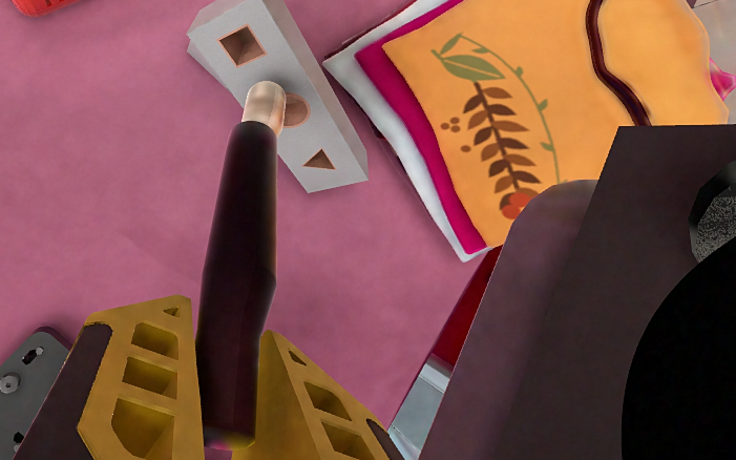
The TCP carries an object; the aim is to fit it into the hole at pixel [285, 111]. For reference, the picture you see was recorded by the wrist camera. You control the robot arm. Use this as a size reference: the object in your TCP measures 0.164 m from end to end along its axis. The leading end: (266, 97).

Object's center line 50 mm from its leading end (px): (262, 144)
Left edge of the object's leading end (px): (247, 94)
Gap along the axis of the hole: 13 mm
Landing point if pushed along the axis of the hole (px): (269, 84)
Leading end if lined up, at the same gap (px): (283, 124)
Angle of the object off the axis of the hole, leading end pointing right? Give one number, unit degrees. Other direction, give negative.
-4
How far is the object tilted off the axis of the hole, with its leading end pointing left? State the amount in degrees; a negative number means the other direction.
4
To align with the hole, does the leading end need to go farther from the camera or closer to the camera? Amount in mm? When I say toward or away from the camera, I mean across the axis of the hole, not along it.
Farther, 19 mm
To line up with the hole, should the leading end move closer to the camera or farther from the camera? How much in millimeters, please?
Farther, 19 mm
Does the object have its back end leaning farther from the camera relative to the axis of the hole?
No
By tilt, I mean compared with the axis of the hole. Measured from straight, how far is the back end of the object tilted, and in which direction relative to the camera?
12°, toward the camera
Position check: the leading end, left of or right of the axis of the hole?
Left
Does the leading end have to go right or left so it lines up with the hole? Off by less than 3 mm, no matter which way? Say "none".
Right
